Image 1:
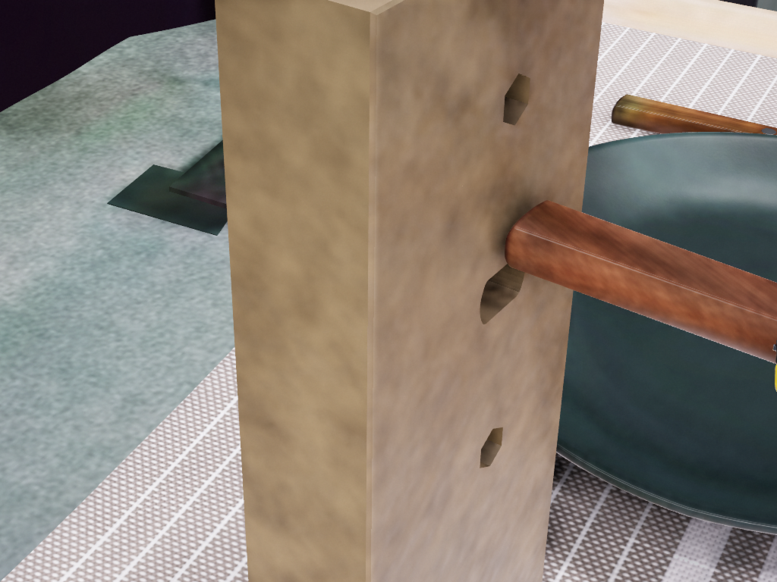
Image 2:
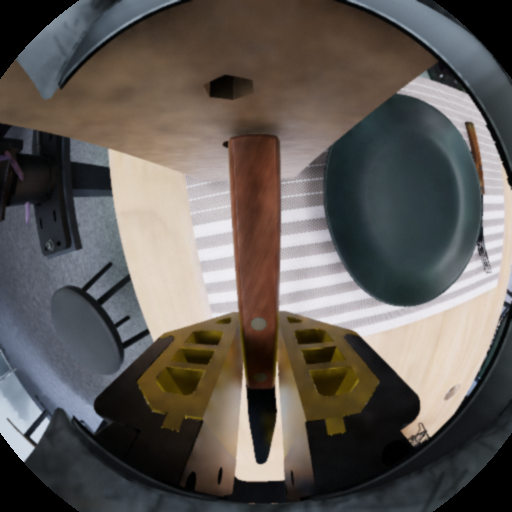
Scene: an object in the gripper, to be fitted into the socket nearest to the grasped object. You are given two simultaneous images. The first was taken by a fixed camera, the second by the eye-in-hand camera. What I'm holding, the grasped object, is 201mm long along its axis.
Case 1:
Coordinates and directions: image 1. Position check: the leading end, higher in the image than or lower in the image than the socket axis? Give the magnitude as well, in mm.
Higher, 11.9 mm
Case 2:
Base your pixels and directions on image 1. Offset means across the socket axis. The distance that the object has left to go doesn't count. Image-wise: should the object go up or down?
Down
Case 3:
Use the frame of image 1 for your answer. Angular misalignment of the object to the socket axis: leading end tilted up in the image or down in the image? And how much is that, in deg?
0°
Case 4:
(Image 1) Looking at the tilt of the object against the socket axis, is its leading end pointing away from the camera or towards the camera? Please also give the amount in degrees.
0°
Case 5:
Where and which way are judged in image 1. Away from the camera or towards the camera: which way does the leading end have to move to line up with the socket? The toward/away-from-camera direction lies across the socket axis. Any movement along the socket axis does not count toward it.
Away
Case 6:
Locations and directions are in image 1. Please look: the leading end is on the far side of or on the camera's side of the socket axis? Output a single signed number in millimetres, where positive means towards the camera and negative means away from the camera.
4.3
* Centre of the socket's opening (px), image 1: (503, 288)
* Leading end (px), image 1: (518, 229)
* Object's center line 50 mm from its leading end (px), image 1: (759, 315)
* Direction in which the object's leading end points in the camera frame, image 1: [-0.82, -0.33, 0.46]
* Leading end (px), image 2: (253, 134)
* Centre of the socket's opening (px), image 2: (245, 143)
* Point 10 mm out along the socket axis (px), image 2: (246, 169)
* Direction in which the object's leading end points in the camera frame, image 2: [-0.03, -0.97, -0.23]
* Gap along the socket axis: 0.6 mm
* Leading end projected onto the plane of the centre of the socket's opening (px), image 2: (253, 133)
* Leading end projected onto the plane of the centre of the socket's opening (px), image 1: (515, 228)
